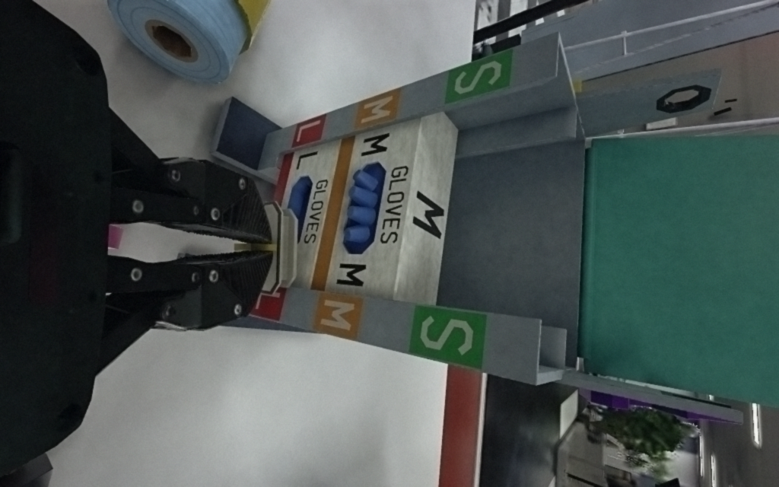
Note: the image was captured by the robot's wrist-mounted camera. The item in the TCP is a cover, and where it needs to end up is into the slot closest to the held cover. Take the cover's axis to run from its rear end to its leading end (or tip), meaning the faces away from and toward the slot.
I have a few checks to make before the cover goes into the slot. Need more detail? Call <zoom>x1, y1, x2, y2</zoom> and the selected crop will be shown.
<zoom>150, 110, 440, 400</zoom>
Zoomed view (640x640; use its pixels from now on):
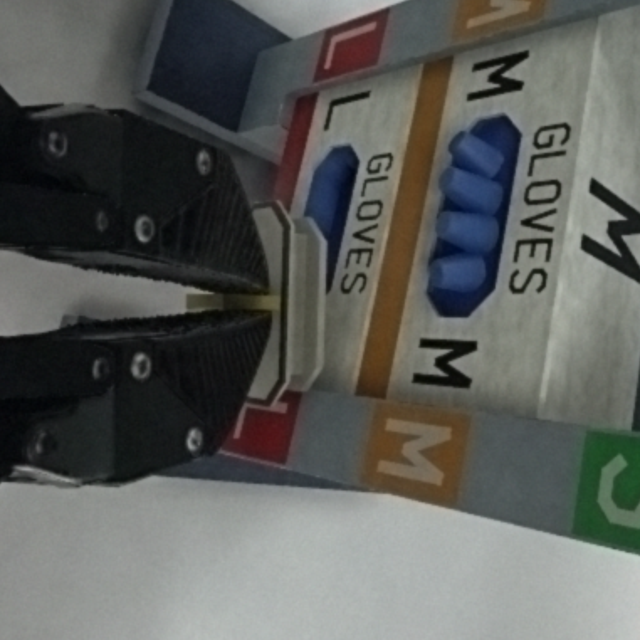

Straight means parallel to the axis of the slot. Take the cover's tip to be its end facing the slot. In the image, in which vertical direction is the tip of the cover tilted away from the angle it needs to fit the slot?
Up

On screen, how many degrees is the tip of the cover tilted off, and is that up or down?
13°, up

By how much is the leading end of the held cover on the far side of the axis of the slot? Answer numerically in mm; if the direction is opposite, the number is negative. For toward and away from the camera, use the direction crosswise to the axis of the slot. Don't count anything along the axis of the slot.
-21.4

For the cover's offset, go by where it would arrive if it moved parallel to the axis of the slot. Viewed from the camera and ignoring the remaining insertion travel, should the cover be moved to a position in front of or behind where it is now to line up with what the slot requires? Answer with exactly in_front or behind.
behind

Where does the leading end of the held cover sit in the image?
[300, 304]

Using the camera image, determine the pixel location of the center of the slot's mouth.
[320, 226]

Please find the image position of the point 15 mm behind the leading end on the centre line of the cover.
[252, 302]

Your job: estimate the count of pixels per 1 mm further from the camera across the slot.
1.8

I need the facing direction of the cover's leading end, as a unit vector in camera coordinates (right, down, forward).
[0.63, 0.04, 0.77]

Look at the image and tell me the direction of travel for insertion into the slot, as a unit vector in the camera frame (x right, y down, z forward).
[0.58, 0.26, 0.77]

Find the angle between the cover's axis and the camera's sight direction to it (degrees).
57

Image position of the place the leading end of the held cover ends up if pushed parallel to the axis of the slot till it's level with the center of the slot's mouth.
[330, 313]
